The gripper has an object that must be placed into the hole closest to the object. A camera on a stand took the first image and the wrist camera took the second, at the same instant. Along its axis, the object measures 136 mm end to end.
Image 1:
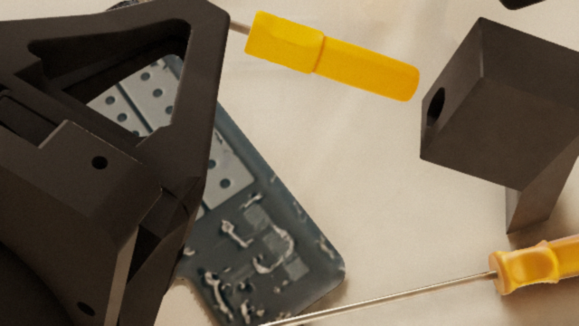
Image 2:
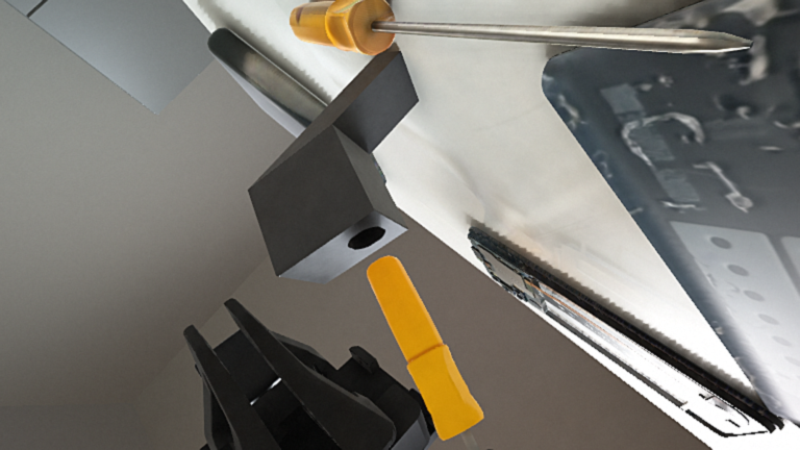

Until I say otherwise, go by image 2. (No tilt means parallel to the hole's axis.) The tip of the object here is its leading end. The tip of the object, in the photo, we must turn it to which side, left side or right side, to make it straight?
right
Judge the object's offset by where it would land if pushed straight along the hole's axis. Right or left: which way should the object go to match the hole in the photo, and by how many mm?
Left, 0.6 mm
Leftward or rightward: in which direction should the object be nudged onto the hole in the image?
Leftward
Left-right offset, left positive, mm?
-0.6 mm
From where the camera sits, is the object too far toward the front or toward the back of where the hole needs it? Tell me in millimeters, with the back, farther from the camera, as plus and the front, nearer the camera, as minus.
+4.7 mm
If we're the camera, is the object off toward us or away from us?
away from us
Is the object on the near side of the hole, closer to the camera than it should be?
No
